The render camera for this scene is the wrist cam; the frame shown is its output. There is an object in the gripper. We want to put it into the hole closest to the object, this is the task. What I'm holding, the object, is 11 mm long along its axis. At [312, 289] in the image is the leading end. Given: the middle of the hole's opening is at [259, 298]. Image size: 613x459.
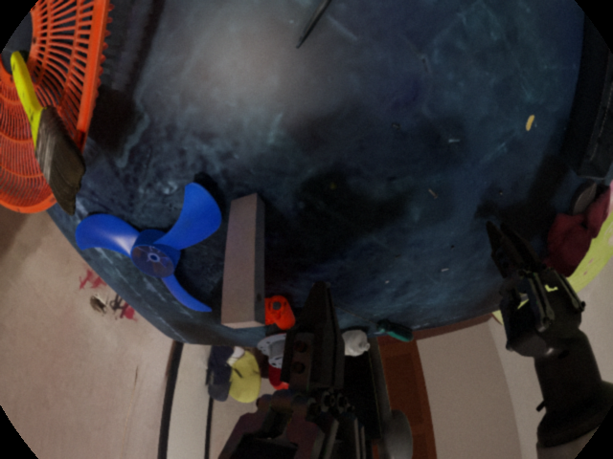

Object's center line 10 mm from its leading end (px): [328, 284]
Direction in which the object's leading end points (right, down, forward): [-0.93, 0.31, 0.18]
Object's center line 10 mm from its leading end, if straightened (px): [329, 286]
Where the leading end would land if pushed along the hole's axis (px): [260, 297]
